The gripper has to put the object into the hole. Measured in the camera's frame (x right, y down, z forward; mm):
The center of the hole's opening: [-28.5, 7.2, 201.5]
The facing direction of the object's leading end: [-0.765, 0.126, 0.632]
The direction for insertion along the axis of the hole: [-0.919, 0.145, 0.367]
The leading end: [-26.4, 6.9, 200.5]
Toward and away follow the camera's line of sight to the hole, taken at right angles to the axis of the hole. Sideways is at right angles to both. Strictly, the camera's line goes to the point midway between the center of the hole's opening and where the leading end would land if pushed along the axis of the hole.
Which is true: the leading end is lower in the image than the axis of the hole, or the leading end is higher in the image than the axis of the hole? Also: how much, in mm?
0.0 mm

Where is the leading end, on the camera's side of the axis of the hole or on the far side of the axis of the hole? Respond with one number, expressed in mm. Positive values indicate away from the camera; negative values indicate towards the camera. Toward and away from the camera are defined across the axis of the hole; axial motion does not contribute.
-0.2

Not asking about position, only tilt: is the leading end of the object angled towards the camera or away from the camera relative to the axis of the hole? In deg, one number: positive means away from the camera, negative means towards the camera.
17.6
